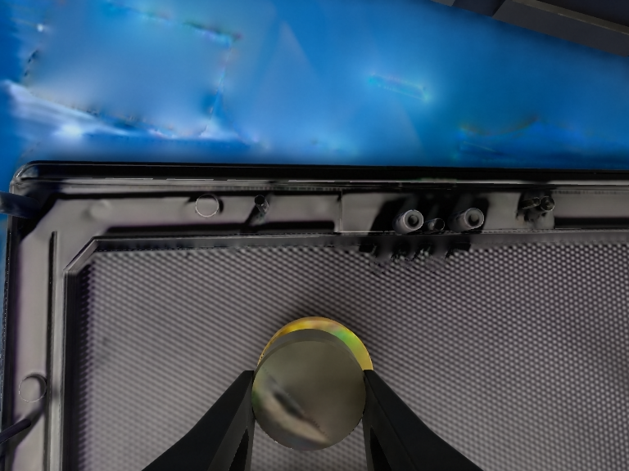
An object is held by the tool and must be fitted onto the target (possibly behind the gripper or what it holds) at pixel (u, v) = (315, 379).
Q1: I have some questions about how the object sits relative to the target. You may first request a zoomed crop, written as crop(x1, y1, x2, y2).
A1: crop(180, 241, 410, 471)
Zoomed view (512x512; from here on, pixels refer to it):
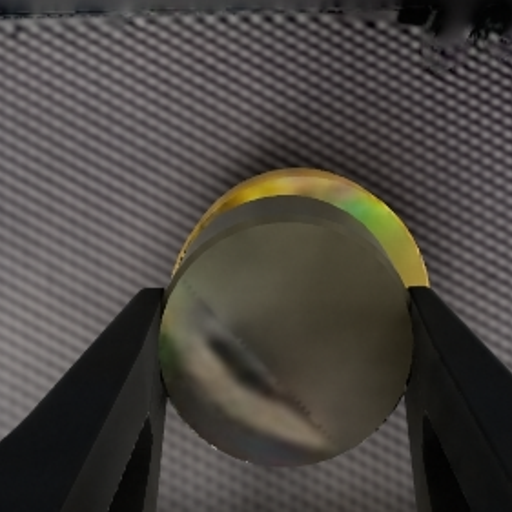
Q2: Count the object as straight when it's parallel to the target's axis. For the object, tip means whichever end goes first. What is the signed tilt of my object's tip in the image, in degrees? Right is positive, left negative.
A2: 3°
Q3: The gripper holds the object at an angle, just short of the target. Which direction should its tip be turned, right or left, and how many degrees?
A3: Left, 3 degrees
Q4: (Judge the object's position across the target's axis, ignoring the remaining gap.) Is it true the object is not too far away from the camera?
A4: Yes
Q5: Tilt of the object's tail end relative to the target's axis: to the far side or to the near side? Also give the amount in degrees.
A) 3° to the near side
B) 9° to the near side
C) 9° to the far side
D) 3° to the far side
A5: C
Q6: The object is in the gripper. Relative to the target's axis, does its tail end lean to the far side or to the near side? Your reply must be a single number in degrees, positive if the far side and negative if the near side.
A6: 9
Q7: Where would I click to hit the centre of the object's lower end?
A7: (285,306)
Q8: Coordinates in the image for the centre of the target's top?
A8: (300,309)
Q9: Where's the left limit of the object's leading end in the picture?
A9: (170,324)
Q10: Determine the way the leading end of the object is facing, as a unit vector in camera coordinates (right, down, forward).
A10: [-0.03, -0.08, 1.00]
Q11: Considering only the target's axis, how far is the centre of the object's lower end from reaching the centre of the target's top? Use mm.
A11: 9.4 mm
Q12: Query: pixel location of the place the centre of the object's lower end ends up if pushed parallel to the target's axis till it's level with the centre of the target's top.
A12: (283,286)
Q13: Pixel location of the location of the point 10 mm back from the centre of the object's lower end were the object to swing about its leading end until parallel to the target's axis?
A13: (288,332)
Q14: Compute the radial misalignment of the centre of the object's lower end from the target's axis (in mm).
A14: 4.2 mm
